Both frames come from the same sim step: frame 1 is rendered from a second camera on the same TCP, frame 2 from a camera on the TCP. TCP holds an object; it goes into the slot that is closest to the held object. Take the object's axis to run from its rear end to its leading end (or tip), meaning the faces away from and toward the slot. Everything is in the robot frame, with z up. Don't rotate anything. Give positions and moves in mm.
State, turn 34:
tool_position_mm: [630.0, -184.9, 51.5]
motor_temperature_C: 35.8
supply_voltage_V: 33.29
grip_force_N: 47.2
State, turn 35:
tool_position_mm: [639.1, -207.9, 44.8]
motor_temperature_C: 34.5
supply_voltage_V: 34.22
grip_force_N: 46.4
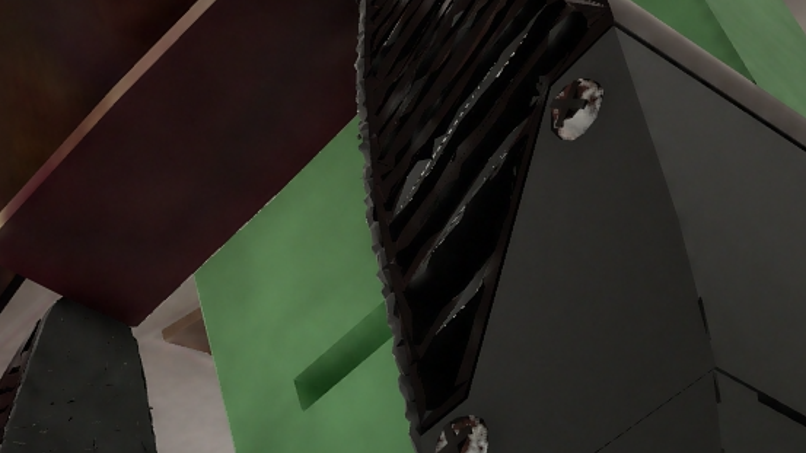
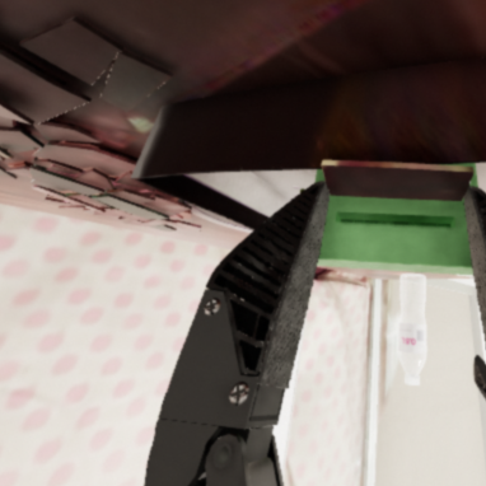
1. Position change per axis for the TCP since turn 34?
[9.1, -23.0, -6.7]
